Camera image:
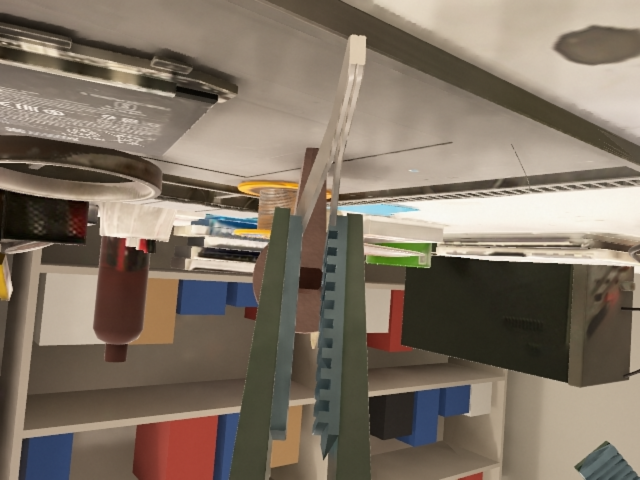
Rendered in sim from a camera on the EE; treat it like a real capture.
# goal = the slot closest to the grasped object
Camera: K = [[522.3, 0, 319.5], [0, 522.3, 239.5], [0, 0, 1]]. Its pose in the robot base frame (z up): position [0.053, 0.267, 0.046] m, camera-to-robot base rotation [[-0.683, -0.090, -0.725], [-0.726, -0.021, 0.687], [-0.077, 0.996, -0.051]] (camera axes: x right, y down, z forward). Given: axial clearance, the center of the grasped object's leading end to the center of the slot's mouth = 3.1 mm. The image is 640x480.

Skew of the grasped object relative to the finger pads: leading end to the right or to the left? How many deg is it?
2° left
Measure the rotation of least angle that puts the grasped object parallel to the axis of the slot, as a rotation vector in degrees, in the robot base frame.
[-12, -10, 0]
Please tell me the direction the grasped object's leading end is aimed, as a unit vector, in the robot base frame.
[-0.65, 0.71, 0.27]
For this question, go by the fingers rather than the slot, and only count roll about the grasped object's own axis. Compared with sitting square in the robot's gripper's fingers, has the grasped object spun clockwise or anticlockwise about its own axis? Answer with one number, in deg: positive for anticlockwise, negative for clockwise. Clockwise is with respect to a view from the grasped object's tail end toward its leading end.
1
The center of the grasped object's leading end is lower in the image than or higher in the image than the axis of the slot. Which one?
lower
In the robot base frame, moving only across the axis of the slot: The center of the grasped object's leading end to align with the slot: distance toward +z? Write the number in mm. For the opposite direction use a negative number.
-2.7
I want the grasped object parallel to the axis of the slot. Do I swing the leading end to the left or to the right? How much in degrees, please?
1° right
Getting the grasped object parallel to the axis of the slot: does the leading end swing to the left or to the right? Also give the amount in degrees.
1° right
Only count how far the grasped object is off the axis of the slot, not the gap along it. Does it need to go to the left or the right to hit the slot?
right
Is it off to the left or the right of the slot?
left
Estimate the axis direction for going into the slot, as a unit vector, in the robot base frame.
[-0.67, 0.74, 0.00]
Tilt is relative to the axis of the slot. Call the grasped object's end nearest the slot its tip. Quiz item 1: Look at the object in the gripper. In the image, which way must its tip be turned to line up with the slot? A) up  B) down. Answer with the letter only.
A
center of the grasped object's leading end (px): [300, 287]
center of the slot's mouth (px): [305, 280]
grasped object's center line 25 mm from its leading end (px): [304, 270]
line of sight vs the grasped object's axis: 13°
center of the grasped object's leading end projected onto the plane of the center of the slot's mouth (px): [300, 287]
